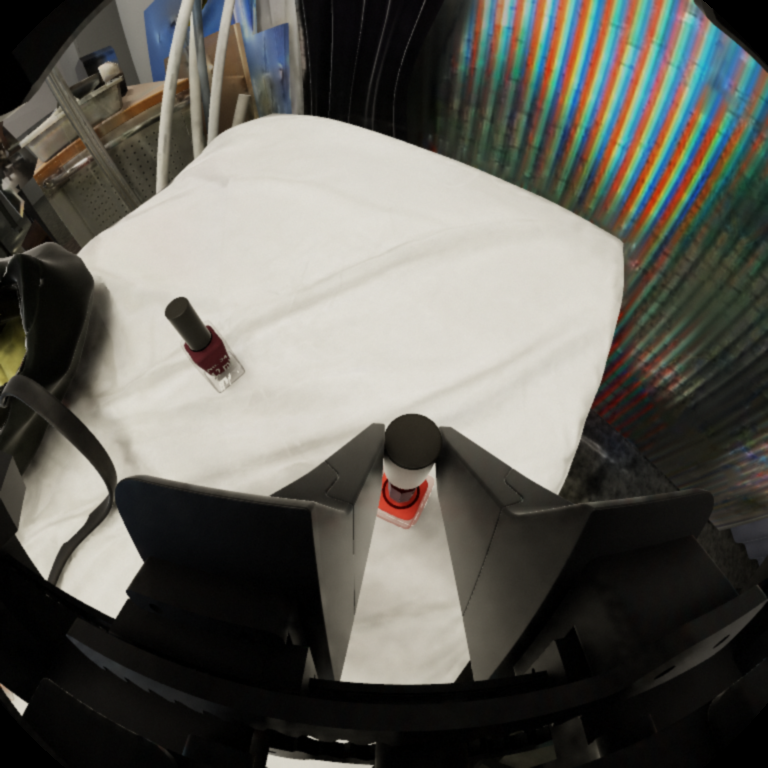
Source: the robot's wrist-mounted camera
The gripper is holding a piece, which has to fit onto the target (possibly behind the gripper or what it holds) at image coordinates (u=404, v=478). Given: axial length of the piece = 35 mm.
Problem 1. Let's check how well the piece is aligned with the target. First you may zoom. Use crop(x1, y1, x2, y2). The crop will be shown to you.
crop(350, 420, 450, 520)
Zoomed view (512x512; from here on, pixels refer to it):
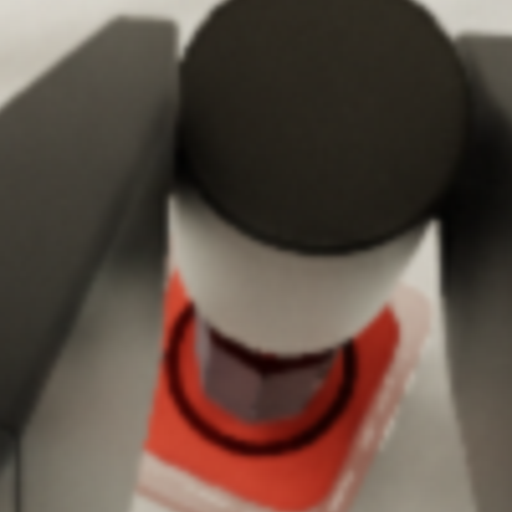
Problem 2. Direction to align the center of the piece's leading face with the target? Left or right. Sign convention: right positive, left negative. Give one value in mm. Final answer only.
0
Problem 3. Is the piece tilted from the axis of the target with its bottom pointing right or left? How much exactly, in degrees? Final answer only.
Right, 0.3°
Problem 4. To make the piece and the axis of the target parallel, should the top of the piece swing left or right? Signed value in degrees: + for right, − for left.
0.3
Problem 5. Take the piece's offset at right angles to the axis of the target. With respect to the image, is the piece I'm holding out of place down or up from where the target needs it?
up
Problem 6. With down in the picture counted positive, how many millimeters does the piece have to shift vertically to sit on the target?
2 mm
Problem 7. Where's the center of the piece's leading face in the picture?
(289, 243)
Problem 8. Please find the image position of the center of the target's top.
(278, 297)
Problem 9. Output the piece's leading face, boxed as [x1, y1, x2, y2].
[175, 134, 403, 355]
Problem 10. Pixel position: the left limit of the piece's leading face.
(175, 244)
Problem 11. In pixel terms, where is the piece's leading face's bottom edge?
(291, 355)
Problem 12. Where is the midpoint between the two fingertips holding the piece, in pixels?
(285, 105)
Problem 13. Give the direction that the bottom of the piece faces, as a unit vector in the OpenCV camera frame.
[0.01, 0.45, 0.89]
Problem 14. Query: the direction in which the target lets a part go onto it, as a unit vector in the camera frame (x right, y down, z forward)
[0.00, 0.46, 0.89]
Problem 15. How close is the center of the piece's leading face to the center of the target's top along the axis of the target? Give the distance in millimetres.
Hard to tell from nearly end-on: roughly 2 to 17 mm. A side view would settle it.
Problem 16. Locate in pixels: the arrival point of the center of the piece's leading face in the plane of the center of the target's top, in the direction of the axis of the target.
(283, 268)
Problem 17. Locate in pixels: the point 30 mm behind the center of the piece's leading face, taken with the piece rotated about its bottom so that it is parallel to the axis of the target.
(320, 124)
